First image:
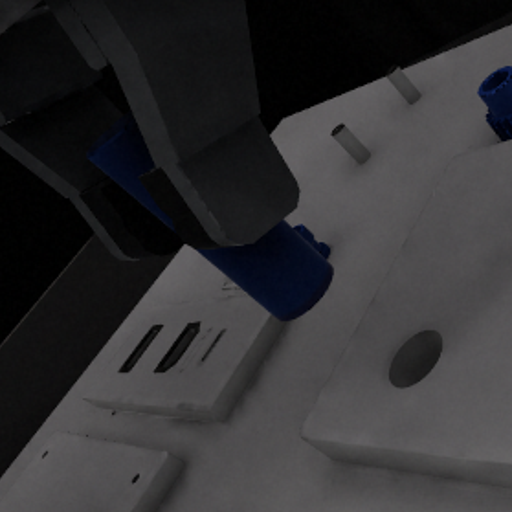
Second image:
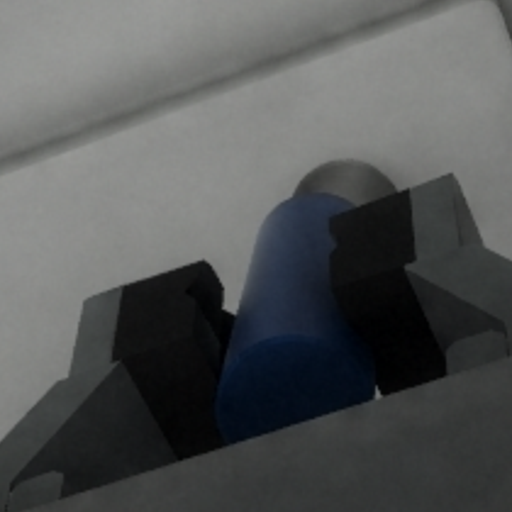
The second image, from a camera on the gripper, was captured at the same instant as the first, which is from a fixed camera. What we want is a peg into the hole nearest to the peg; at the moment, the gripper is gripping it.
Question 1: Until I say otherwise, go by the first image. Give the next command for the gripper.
Shift the peg 5.2 mm up in the image and 3.0 mm away from the camera. Then push it straight in.
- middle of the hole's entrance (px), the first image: (415, 357)
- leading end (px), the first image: (306, 292)
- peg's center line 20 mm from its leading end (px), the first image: (239, 232)
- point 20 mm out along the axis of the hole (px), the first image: (362, 310)
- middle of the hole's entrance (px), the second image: (346, 214)
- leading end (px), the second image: (317, 250)
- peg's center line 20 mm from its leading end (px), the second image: (309, 306)
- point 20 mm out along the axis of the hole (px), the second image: (341, 254)
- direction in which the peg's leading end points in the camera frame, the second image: [0.05, -0.28, 0.96]
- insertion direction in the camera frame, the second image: [0.05, -0.26, 0.96]
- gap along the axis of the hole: 35.0 mm
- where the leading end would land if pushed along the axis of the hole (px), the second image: (328, 179)
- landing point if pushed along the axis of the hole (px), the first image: (406, 378)
